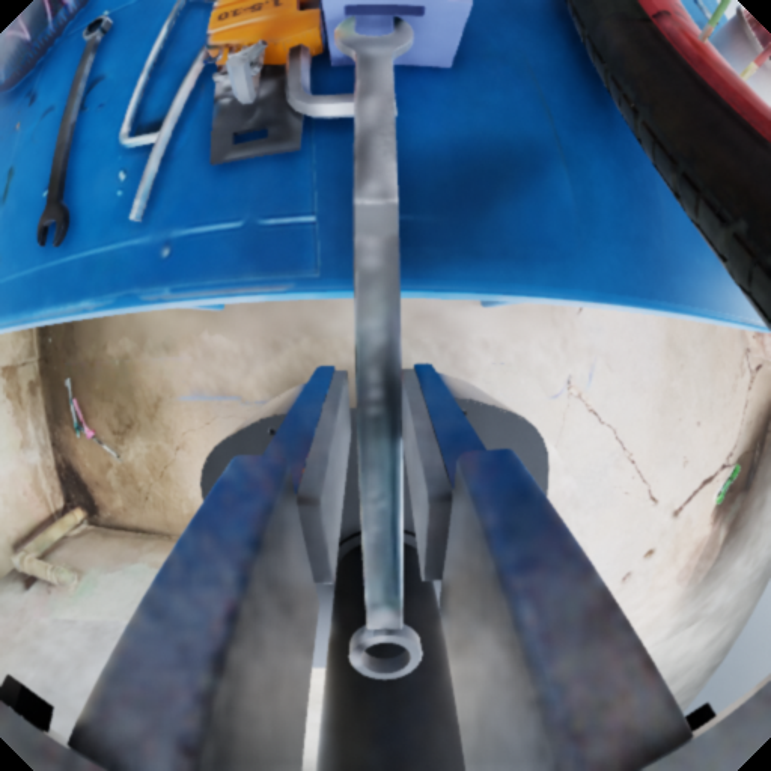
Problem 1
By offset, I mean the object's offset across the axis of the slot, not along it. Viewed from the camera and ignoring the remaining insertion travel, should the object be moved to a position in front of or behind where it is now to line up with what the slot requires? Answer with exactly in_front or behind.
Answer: in_front
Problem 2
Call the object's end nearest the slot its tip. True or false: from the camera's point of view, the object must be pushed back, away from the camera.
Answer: False
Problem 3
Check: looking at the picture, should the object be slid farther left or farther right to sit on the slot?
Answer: Farther right
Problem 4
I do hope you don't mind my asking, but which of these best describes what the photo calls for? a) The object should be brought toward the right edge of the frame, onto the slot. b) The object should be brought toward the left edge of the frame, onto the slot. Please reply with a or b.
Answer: a
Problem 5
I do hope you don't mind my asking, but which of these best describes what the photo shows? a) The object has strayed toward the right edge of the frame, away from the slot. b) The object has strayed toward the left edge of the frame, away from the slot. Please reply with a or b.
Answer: b
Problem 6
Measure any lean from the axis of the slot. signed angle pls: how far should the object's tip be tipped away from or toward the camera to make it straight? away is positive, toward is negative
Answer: -7.4°
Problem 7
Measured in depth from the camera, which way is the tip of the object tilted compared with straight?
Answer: Away from the camera
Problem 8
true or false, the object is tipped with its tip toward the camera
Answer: false
